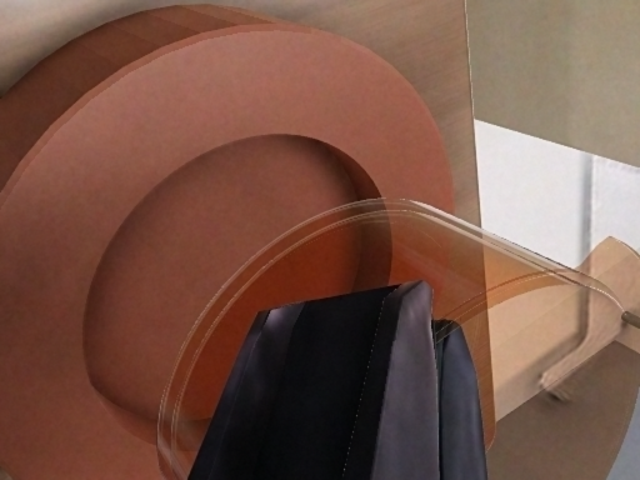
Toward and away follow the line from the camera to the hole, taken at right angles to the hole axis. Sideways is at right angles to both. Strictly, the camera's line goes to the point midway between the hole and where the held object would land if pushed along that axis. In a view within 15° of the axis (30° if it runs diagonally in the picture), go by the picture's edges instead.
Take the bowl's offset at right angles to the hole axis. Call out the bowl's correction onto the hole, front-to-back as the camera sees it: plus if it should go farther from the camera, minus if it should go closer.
+1.2 mm

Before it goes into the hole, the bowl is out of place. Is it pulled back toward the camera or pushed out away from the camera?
Pulled back
